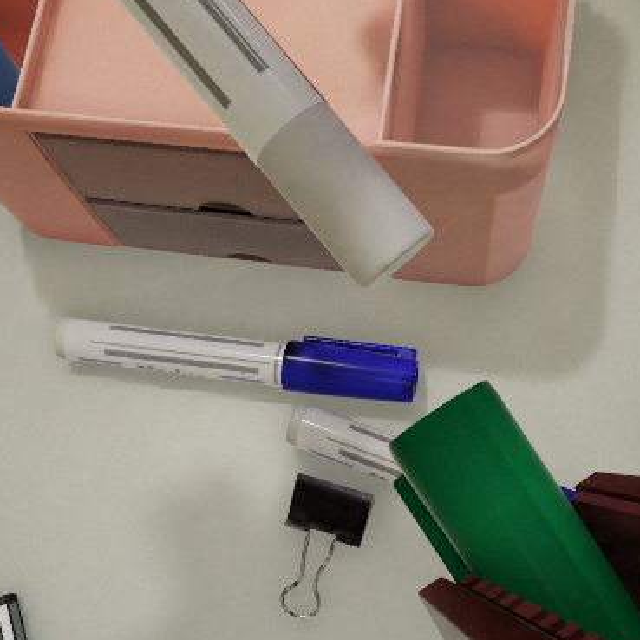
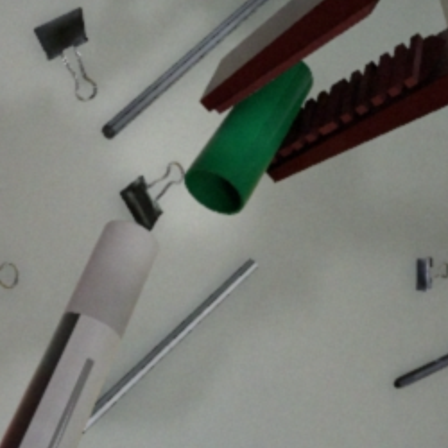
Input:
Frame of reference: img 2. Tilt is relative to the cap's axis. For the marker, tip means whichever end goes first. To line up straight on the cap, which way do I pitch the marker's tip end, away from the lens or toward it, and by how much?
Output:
Toward the lens, 2.5°

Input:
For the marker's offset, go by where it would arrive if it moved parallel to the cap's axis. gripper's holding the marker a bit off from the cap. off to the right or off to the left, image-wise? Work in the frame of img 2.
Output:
to the left

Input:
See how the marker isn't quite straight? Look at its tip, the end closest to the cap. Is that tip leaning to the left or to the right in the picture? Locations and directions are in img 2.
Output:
Left

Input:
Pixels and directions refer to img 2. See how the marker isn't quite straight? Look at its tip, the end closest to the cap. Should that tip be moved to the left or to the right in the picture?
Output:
Right
